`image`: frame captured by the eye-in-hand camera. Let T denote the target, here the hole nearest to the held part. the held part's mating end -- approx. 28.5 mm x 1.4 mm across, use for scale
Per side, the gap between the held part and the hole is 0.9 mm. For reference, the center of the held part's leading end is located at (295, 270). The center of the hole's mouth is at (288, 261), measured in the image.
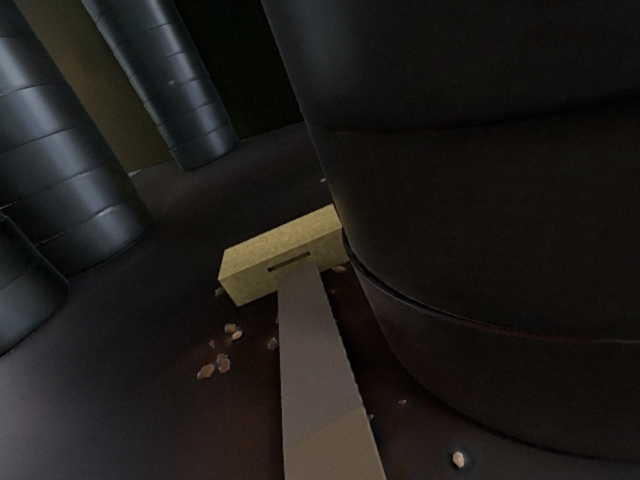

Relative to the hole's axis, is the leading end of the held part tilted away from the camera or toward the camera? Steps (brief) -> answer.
If it were straight, the held part would be seen about 34° from end-on
It's seen about 27° from end-on
Its tail end leans 34 - 27 = 7° toward the camera, so its leading end points away from the camera
Answer: Away
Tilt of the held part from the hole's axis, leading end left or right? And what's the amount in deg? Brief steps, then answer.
Leading end at (295, 270)
50 mm back along its center line: (303, 314)
If it were straight, that would be at (302, 324)
The difference has a component of 1.8 px right
At about 1.98 px/mm, that's 1.8 / 1.98 = 0.9 mm
Its tail end leans asin(0.9 / 50) = 1° that way, so its leading end points left
Answer: Left, 1 deg
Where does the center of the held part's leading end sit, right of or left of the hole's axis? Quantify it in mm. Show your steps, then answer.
Leading end at (295, 270), hole at (288, 261)
Gap along the axis ≈ 5.6 mm
Pushed straight in, it lands at (295, 265)
Its miss has a component of 6.0 px right
Scale that way ≈ 1.53 px/mm
Offset = 6.0 / 1.53 = 3.9 mm
Answer: Right, 3.9 mm
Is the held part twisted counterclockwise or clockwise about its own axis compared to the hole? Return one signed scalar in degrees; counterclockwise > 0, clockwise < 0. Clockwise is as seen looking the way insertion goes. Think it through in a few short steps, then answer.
Across its leading end, its midline runs from (281, 279) to (310, 261)
Matched to the hole, that would run from (280, 277) to (311, 263)
So it's rolled about 8° counterclockwise
Answer: +8
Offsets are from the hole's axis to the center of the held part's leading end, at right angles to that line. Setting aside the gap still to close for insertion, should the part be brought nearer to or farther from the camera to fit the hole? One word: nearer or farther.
nearer
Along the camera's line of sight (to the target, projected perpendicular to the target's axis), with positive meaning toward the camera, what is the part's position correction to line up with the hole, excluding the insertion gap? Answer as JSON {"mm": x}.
{"mm": 3.4}
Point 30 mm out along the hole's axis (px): (291, 289)
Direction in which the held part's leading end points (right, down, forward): [-0.15, -0.36, 0.92]
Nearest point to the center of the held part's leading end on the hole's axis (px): (289, 266)
